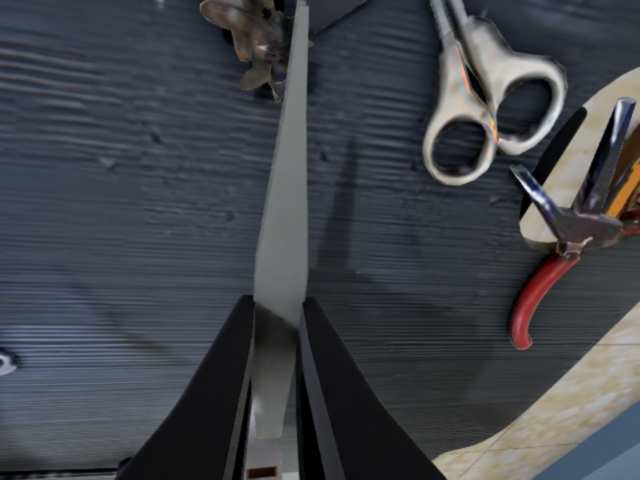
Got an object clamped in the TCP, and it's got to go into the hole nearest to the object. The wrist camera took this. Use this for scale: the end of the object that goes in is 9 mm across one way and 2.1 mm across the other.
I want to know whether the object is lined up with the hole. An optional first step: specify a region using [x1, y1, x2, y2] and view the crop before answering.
[200, 360, 320, 480]
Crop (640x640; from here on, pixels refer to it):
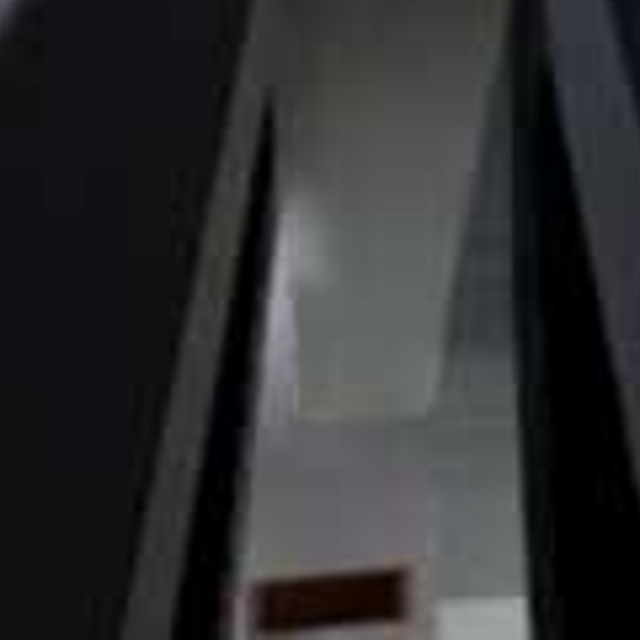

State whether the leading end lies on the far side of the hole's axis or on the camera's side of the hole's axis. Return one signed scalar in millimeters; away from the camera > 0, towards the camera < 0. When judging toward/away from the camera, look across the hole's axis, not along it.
-3.6

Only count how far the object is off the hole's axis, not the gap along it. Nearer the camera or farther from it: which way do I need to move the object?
Farther from it.

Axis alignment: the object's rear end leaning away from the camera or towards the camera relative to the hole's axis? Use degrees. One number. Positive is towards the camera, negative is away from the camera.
0

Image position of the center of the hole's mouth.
[330, 601]

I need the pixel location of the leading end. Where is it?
[361, 402]

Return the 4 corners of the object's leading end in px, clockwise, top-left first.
[294, 389], [428, 383], [428, 416], [293, 423]

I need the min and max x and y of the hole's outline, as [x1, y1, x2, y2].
[259, 570, 401, 632]

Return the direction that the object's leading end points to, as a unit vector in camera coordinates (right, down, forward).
[-0.12, 0.78, 0.61]

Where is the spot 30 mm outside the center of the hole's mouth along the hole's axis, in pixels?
[349, 411]

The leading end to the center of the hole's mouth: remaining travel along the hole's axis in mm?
39.3 mm
